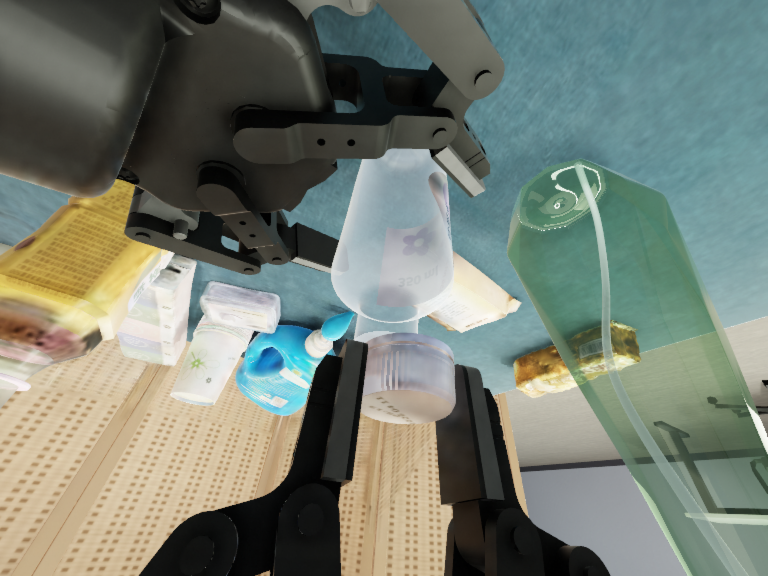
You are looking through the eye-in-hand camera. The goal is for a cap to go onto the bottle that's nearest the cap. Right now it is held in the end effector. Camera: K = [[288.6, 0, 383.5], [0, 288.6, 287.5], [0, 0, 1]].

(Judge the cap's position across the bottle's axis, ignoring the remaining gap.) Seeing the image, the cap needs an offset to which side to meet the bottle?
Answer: The left

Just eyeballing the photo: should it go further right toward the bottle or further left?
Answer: It should go further left.

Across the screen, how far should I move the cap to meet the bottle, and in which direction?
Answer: 7.7 mm to the left

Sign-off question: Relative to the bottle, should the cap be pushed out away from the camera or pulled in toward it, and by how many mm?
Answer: Out away from the camera, 8.5 mm

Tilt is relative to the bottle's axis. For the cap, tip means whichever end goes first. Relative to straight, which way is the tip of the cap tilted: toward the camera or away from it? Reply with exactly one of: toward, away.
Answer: away

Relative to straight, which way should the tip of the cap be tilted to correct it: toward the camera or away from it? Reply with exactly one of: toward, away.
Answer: toward
